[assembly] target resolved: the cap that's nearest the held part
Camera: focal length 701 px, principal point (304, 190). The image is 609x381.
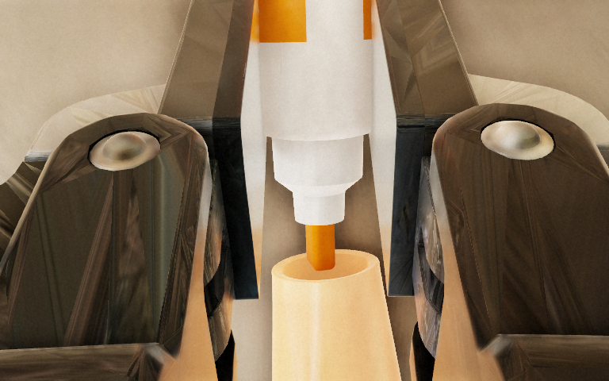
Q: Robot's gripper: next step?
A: Swing the held part's rear end 3.8° left and 3.2° away from the camera, pivoting on its leading end. Move the held part 3.0 mm away from the camera. Then push it straight in.
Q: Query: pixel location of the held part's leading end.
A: (320, 266)
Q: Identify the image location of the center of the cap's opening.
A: (325, 264)
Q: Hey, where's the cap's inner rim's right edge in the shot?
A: (369, 260)
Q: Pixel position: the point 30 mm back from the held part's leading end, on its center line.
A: (315, 49)
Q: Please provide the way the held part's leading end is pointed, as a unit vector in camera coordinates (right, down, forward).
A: [0.03, 0.97, 0.23]
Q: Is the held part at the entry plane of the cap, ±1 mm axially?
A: yes
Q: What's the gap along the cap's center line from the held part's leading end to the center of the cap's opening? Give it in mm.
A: 0.7 mm
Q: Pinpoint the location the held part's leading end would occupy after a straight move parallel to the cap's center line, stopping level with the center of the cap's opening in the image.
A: (321, 270)
